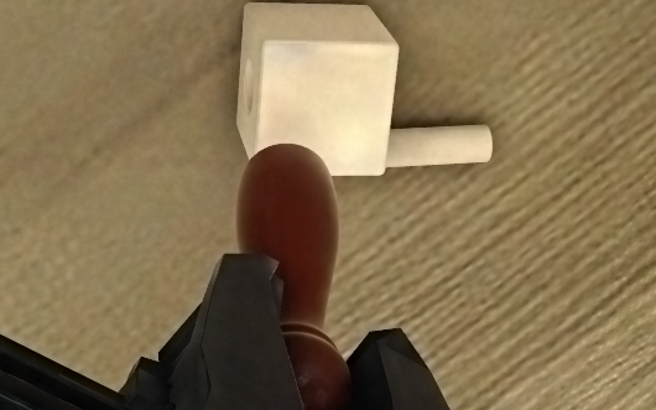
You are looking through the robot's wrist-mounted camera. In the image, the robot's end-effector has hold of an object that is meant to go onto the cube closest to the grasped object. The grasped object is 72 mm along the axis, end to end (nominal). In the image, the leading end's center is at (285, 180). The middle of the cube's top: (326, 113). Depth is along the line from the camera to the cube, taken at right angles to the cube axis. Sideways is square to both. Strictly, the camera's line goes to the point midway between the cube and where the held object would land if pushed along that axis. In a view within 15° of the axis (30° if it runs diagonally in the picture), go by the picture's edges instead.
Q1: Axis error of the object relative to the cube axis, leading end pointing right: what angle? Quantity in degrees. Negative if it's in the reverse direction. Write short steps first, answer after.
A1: Leading end at (285, 180)
50 mm back along its center line: (291, 336)
If it were straight, that would be at (339, 316)
The difference has a component of 52.9 px left
At about 6.26 px/mm, that's 52.9 / 6.26 = 8.5 mm
Its back end leans asin(8.5 / 50) = 10° that way, so its leading end points right
Answer: 10
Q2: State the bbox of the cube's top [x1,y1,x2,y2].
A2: [253, 44, 401, 178]
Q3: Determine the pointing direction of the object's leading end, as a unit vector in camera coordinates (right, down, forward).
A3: [-0.03, -0.48, 0.87]
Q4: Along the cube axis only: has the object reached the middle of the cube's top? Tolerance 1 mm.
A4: no
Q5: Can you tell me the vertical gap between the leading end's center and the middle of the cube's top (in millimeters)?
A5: 22.3
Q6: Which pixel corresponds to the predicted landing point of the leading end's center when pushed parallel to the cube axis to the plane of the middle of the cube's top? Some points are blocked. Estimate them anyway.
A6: (267, 134)
